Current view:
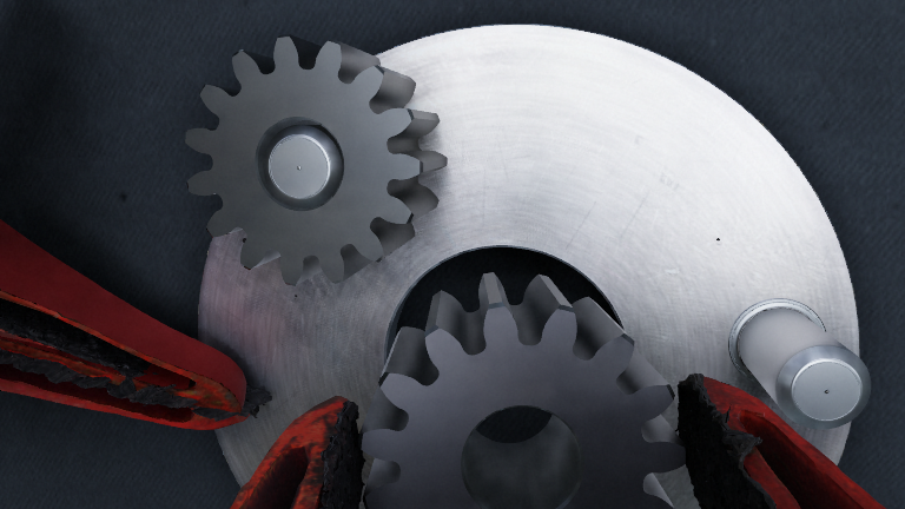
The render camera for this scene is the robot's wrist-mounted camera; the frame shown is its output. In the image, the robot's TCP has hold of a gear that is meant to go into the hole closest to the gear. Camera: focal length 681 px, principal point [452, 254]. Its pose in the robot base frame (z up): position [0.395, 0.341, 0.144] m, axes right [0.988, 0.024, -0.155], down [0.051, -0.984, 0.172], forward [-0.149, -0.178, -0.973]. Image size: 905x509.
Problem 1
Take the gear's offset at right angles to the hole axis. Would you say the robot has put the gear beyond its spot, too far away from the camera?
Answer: No
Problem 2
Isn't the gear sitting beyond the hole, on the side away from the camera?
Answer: No
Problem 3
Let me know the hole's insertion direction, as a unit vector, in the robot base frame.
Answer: [0.00, 0.00, -1.00]
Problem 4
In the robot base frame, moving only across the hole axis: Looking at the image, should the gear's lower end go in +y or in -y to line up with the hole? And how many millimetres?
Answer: -y, 5.0 mm
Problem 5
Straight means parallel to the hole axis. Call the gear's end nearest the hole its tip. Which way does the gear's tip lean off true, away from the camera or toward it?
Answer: Away
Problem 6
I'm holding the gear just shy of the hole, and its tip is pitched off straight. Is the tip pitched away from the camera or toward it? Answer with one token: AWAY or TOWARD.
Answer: AWAY
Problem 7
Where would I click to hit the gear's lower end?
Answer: [508, 398]
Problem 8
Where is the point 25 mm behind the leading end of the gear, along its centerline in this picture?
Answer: [522, 463]
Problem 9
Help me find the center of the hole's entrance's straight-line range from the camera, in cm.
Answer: 14.4 cm
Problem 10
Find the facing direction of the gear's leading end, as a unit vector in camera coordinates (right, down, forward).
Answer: [0.01, -0.13, 0.99]
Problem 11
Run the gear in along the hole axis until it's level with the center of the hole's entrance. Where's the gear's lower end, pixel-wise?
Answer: [519, 344]
